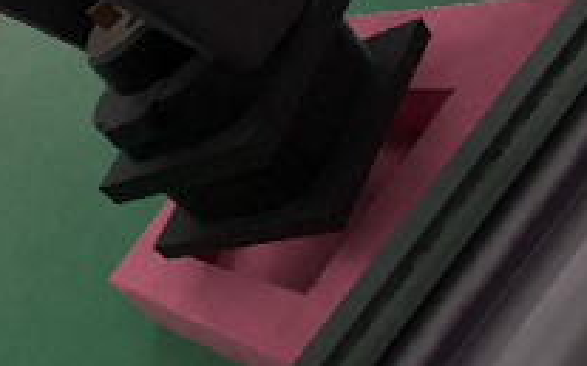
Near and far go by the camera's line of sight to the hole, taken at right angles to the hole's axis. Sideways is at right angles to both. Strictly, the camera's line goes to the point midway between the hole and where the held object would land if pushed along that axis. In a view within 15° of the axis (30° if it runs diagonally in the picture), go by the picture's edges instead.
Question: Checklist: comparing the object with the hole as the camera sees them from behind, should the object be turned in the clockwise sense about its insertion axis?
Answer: Yes
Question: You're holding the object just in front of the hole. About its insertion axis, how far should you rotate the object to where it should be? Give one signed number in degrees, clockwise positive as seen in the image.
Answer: +17°
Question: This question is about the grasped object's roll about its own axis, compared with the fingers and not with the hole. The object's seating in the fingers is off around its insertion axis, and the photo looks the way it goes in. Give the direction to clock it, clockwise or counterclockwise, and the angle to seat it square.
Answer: clockwise, 18°
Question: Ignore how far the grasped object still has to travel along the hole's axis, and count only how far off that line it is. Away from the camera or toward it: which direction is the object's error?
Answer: Toward the camera.
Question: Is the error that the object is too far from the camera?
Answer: No
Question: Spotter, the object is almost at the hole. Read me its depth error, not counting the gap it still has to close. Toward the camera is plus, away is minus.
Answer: +3.5 mm
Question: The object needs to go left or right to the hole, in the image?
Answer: Left
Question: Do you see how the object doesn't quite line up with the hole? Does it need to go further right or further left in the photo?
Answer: It needs to go further left.
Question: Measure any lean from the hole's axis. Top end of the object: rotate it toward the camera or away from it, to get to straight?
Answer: Toward
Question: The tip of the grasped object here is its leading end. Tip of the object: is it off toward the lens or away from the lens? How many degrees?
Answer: Toward the lens, 2°
